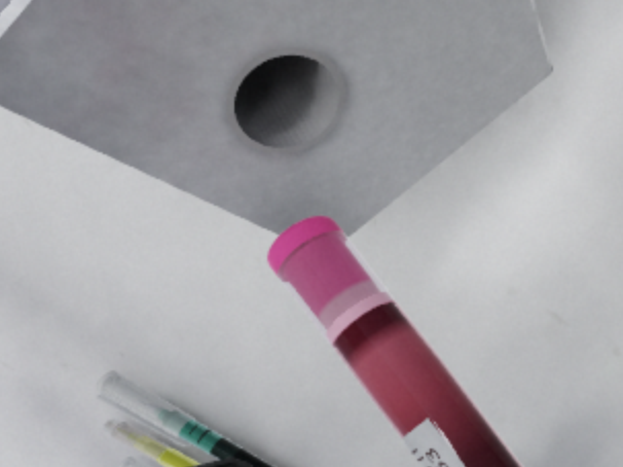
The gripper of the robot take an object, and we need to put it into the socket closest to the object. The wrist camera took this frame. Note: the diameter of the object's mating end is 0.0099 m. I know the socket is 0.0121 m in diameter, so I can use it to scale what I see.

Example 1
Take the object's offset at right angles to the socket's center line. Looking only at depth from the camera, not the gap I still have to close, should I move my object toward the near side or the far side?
Toward the near side.
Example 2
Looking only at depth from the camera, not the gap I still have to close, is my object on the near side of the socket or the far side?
It's on the far side.
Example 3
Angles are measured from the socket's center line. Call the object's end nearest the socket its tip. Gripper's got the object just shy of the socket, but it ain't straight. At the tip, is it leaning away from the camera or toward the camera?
Toward
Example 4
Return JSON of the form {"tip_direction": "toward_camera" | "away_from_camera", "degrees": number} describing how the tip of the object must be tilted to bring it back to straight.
{"tip_direction": "away_from_camera", "degrees": 9}
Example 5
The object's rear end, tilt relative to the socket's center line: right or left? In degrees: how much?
right, 7 degrees
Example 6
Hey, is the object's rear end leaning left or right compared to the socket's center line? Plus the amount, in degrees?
right, 7 degrees
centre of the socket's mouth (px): (289, 105)
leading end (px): (299, 239)
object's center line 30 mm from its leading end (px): (448, 433)
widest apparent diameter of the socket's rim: 106 px
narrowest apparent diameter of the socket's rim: 90 px
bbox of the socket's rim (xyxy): [234, 55, 338, 147]
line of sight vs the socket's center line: 48 degrees
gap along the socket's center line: 11 mm
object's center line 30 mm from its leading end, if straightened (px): (420, 448)
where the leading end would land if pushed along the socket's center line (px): (257, 165)
